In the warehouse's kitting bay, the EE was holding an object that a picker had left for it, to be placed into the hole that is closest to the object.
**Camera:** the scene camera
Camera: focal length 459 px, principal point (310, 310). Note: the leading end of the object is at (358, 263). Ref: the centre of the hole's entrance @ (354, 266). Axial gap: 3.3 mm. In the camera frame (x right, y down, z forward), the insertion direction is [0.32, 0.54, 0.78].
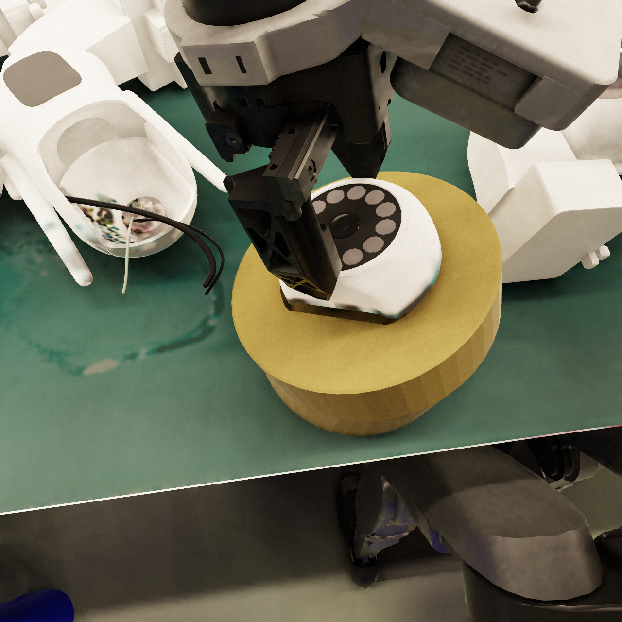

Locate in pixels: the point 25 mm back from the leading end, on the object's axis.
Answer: (345, 230)
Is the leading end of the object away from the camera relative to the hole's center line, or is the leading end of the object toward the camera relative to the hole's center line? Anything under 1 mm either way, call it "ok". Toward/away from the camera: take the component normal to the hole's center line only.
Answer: toward
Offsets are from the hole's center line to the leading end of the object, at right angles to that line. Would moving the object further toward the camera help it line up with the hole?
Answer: No
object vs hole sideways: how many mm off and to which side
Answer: 2.3 mm, right
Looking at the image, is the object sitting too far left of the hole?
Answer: No
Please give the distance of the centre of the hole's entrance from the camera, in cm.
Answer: 24.0 cm
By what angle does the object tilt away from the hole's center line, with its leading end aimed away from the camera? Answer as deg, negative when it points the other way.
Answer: 0.7
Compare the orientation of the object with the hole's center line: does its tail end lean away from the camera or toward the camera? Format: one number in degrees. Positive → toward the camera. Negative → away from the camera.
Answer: 0.7
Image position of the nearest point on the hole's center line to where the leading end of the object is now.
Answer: (353, 262)
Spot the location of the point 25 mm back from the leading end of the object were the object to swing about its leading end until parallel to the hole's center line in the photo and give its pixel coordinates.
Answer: (345, 230)
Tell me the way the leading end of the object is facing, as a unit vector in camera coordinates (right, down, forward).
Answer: [0.32, 0.52, 0.79]
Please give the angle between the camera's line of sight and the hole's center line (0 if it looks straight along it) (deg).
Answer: 41.1 deg
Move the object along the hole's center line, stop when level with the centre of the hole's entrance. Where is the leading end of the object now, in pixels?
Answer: (359, 267)
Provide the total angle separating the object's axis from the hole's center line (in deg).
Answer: 0.8 deg
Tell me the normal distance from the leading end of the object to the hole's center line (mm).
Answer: 3.0 mm
